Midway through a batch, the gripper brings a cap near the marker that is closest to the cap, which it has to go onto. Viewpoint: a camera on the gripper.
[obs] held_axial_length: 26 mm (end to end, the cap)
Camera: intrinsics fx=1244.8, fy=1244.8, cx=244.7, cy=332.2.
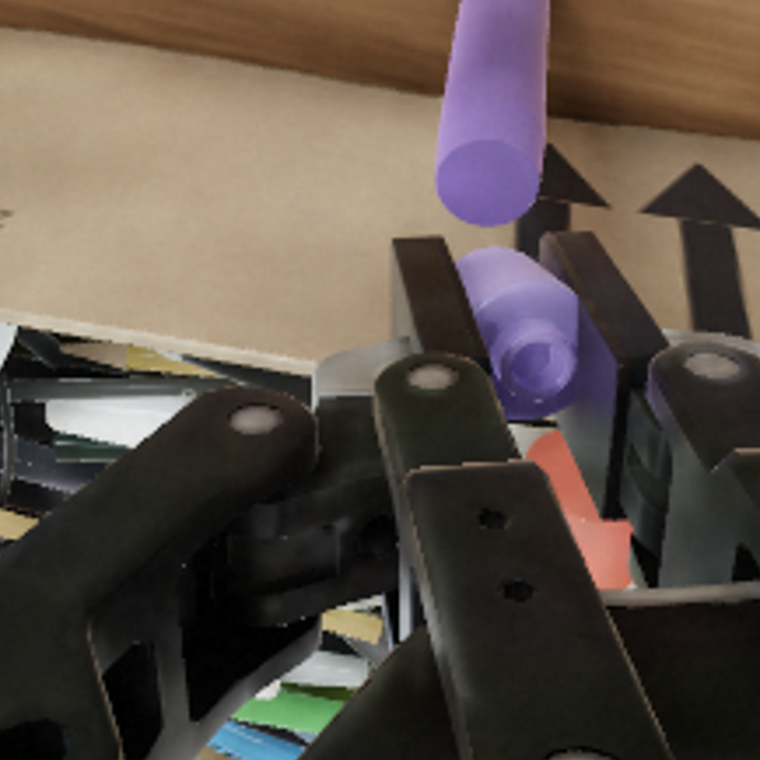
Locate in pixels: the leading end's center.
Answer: [491, 301]
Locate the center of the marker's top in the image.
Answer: [486, 184]
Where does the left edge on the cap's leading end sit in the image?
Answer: [433, 297]
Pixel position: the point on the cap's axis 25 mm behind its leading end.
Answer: [532, 366]
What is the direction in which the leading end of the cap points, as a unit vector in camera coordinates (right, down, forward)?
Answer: [-0.01, -0.33, 0.94]
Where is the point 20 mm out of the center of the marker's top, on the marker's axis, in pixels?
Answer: [475, 257]
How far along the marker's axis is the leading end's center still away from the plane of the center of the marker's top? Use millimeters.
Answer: 26 mm
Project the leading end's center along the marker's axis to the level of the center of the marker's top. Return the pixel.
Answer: [503, 200]
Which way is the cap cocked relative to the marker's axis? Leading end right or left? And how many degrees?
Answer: left, 13°
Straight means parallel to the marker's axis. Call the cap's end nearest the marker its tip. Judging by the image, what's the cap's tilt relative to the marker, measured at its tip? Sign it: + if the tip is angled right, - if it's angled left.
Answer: -13°
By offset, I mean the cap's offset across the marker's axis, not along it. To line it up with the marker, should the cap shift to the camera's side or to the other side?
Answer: the camera's side
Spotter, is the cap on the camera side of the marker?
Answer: No
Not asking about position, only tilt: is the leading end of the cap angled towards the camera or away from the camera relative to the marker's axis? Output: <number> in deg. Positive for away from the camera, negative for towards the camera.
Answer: 19
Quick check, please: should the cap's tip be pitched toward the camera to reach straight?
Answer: Yes
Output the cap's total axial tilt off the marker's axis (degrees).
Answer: 23°
